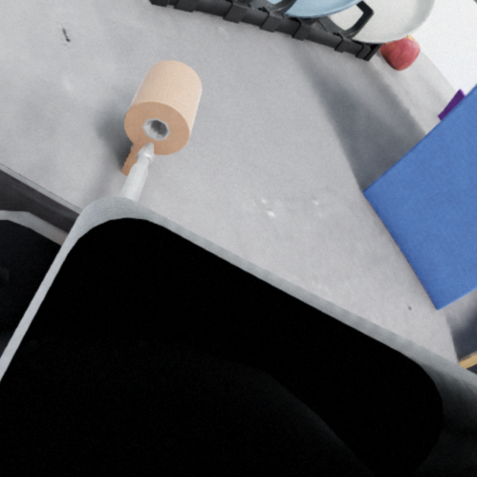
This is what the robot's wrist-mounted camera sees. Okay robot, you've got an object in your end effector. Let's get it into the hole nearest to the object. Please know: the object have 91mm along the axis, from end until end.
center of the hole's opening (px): (156, 129)
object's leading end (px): (150, 143)
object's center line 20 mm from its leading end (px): (138, 173)
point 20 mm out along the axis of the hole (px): (145, 157)
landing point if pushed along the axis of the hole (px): (154, 133)
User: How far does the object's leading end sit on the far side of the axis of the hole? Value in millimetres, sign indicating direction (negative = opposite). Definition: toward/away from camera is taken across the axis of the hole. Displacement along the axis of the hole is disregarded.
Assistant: 2.5
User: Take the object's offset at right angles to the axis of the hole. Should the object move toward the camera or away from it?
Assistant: toward
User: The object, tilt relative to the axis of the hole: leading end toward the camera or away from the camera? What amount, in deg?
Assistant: 0 deg
